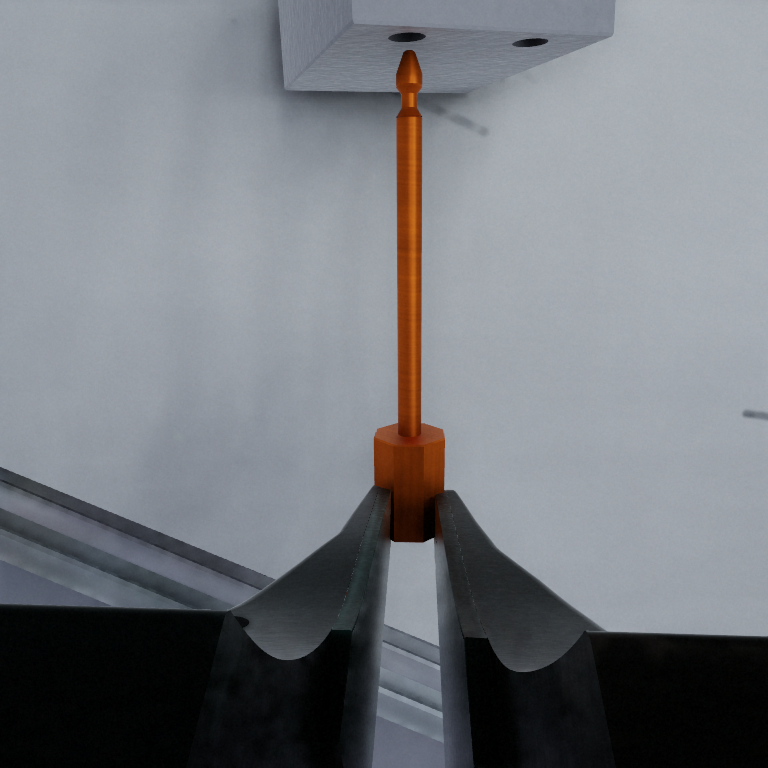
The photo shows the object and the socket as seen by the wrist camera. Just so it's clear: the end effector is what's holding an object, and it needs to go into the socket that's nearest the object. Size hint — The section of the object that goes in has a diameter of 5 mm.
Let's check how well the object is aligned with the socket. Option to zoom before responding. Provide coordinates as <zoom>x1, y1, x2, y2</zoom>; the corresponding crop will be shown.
<zoom>330, 0, 580, 250</zoom>
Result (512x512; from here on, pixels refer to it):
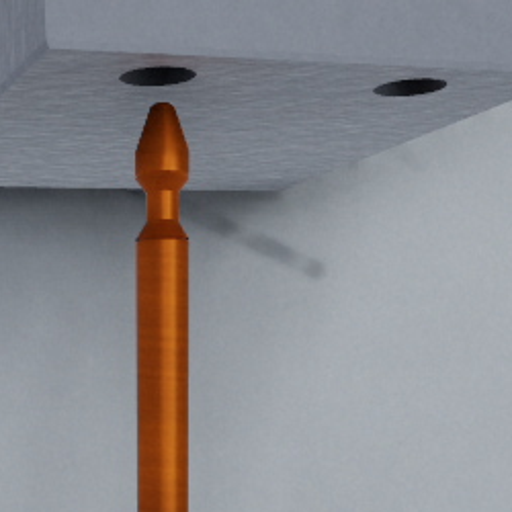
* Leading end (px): x=162, y=104
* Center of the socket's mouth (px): x=157, y=76
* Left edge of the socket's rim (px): x=118, y=78
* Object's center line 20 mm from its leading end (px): x=162, y=335
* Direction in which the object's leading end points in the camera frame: [-0.01, -0.97, -0.25]
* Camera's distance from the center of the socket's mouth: 13.2 cm
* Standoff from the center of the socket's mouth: 2 mm
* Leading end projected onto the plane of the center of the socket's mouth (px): x=161, y=85
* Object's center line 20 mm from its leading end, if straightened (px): x=168, y=335
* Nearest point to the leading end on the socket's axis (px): x=158, y=96

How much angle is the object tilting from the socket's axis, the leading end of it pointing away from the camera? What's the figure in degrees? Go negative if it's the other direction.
1

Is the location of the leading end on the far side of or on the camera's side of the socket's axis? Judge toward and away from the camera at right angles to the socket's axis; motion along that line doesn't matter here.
Far side

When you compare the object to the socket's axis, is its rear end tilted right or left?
Left

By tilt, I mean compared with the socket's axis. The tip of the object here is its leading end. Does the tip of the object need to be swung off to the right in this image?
No.
